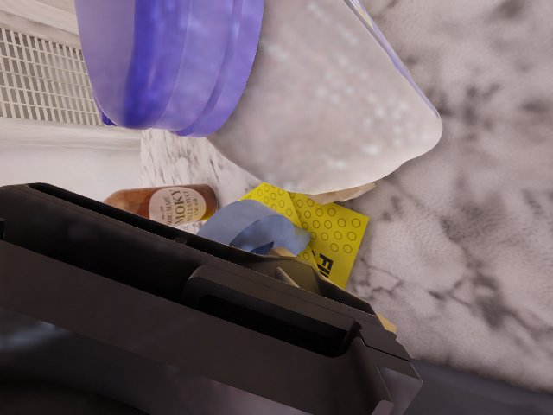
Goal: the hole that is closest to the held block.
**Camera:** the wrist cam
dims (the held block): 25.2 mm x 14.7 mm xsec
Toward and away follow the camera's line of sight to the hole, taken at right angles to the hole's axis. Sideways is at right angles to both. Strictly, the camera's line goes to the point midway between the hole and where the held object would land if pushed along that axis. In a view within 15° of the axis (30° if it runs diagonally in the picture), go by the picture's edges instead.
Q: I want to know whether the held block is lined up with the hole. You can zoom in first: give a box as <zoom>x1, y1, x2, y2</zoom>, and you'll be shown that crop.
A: <zoom>210, 230, 310, 330</zoom>
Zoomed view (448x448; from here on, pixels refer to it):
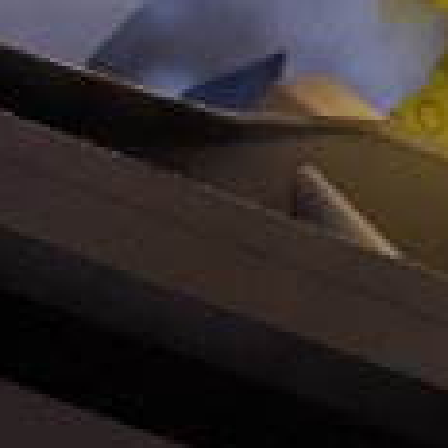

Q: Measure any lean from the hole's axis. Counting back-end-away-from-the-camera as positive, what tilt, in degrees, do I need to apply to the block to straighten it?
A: -4 degrees

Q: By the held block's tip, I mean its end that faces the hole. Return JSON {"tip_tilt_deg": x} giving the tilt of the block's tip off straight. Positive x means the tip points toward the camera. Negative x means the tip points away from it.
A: {"tip_tilt_deg": 4}

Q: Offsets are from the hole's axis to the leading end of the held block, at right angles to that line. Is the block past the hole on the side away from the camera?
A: Yes

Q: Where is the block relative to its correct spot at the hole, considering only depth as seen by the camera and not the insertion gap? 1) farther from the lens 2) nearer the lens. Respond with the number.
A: 1

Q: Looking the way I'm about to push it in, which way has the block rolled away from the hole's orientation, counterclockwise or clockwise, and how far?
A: Clockwise, 19°.

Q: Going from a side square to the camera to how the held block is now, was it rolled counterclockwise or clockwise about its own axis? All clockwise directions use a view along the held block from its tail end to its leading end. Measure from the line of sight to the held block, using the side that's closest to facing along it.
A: Counterclockwise

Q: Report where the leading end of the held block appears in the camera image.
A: [263, 151]

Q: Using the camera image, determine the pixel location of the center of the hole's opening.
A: [218, 159]

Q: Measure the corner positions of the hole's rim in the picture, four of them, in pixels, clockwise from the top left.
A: [179, 93], [287, 49], [250, 213], [148, 270]

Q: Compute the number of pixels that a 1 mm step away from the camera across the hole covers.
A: 3.6

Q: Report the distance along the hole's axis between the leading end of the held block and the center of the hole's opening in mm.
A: 2.0 mm

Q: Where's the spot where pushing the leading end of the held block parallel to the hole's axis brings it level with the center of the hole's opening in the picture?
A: [254, 143]
